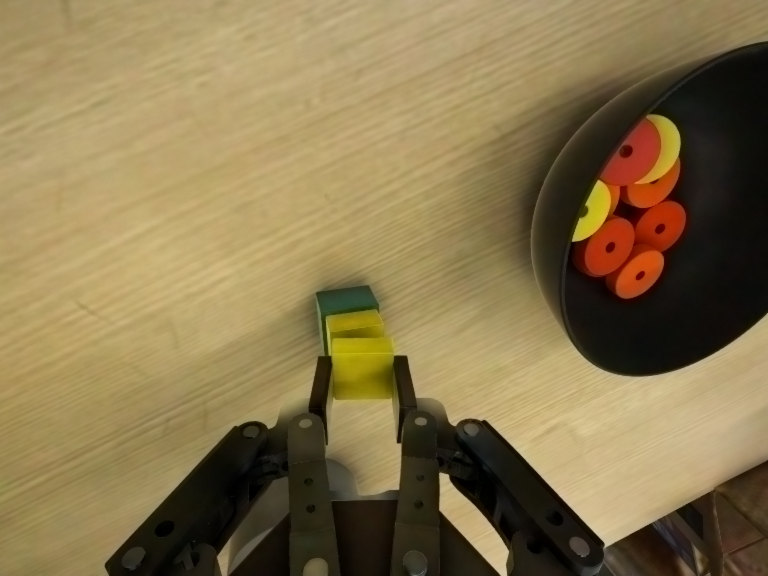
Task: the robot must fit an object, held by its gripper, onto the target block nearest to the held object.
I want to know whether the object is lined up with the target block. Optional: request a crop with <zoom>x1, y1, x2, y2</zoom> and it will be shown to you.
<zoom>280, 280, 420, 420</zoom>
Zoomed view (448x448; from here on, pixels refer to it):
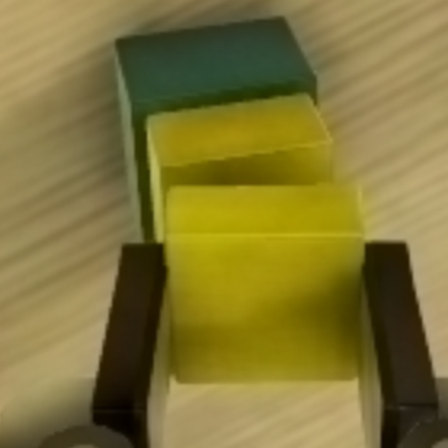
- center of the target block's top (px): (252, 239)
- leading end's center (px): (265, 259)
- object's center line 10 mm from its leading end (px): (265, 310)
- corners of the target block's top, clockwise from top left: (158, 167), (336, 141), (337, 304), (171, 333)
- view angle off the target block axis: 37.4°
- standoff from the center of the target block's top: 12 mm
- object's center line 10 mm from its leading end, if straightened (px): (280, 299)
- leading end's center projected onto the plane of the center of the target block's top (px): (248, 214)
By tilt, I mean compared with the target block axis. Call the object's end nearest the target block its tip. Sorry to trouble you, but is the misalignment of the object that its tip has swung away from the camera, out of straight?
No
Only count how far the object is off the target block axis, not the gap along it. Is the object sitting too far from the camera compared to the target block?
No
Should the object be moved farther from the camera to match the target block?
Yes
